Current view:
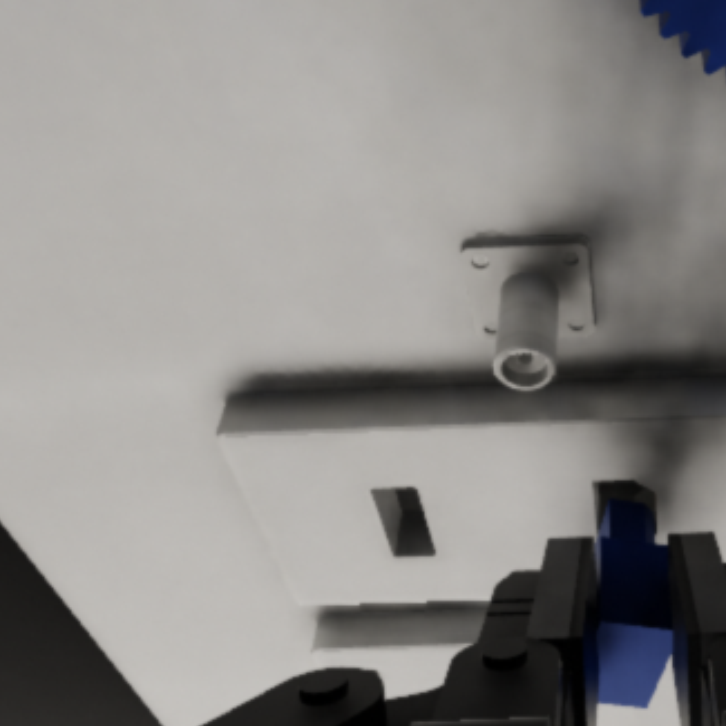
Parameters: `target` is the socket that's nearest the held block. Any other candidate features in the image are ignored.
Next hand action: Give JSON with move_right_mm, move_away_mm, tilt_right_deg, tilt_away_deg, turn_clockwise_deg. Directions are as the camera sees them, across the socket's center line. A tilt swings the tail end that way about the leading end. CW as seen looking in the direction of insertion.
{"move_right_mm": 0.6, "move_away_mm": -3.6, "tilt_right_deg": 0, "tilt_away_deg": 5, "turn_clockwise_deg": 0}
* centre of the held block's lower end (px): [621, 534]
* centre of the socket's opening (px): [625, 515]
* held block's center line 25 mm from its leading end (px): [624, 660]
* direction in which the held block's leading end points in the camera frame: [-0.02, -0.67, 0.74]
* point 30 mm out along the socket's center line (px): [629, 679]
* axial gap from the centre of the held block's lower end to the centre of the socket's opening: 1 mm
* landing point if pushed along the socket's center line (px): [621, 528]
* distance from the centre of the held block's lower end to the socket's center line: 4 mm
